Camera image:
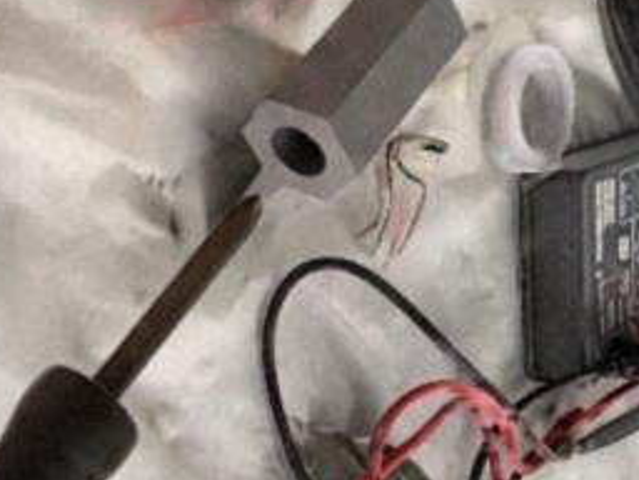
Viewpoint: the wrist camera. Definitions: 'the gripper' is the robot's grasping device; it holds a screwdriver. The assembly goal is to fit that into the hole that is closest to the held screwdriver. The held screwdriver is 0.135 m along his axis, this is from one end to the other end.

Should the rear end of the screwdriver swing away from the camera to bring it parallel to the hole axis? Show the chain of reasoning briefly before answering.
If it were straight, the screwdriver would be seen about 56° from end-on
It's seen about 60° from end-on
Its rear end leans 60 - 56 = 4° away from the camera, so its leading end points towards the camera
=> no

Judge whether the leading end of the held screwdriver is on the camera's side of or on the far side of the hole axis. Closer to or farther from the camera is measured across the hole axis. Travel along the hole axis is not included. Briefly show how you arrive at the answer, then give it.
Leading end at [260, 195], hole at [297, 151]
Gap along the axis ≈ 15.9 mm
Pushed straight in, it lands at [305, 142]
Its miss has a component of 12.5 px towards the camera
Scale that way ≈ 3.24 px/mm
Offset = 12.5 / 3.24 = 3.9 mm
=> camera's side

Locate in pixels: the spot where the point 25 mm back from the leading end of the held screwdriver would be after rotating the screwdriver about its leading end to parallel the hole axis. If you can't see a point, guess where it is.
[184, 287]
